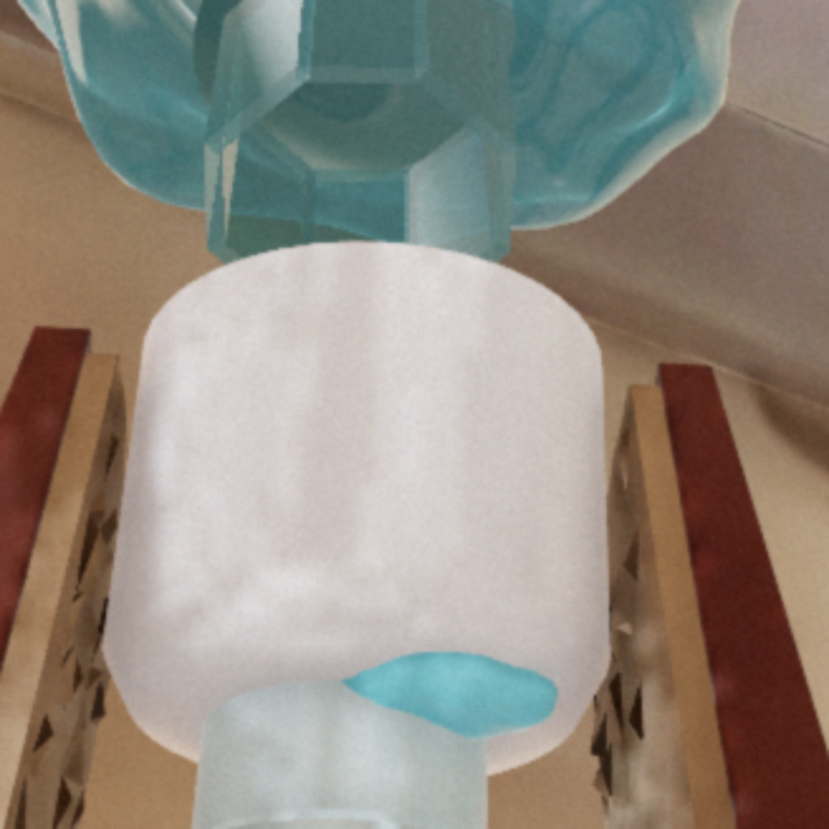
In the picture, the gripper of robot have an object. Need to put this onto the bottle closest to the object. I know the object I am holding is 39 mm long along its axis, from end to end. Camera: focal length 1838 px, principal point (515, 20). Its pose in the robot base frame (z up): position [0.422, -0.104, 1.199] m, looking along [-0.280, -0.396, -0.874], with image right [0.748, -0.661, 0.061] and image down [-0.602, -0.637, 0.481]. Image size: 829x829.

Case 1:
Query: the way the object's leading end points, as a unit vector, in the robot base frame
[0.26, 0.22, -0.94]

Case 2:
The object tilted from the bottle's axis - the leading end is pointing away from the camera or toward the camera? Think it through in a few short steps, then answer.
Leading end at (373, 372)
20 mm back along its center line: (358, 661)
If it were straight, that would be at (371, 594)
The difference has a component of 81.9 px away from the camera
At about 12.08 px/mm, that's 81.9 / 12.08 = 6.8 mm
Its rear end leans asin(6.8 / 20) = 20° that way, so its leading end points toward the camera
Answer: Toward

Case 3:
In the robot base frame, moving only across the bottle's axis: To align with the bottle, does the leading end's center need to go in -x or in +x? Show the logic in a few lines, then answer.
Move right ≈ -1.2 mm, along [0.71, -0.70, 0.00]
Move away from the camera ≈ 0.2 mm, along [-0.70, -0.71, 0.00]
x: -1.2 × 0.71 + 0.2 × -0.7 = -1.0 mm
Answer: -x

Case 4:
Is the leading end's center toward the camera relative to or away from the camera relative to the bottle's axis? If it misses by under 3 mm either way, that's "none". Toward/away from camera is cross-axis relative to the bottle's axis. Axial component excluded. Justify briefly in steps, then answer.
Leading end at (373, 372), bottle at (359, 199)
Gap along the axis ≈ 21.0 mm
Pushed straight on, it lands at (375, 197)
Its miss has a component of 2.5 px toward the camera
Scale that way ≈ 10.67 px/mm
Offset = 2.5 / 10.67 = 0.2 mm
Answer: none

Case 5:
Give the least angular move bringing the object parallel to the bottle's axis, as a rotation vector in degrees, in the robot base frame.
[-13, 15, 0]

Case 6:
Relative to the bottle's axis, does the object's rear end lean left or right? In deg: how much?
Left, 2°

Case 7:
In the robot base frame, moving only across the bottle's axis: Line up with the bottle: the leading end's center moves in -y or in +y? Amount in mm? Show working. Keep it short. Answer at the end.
Move right ≈ -1.2 mm, along [0.71, -0.70, 0.00]
Move away from the camera ≈ 0.2 mm, along [-0.70, -0.71, 0.00]
y: -1.2 × -0.7 + 0.2 × -0.71 = 0.7 mm
Answer: +y, 0.7 mm
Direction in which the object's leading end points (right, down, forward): [0.00, -0.75, 0.66]
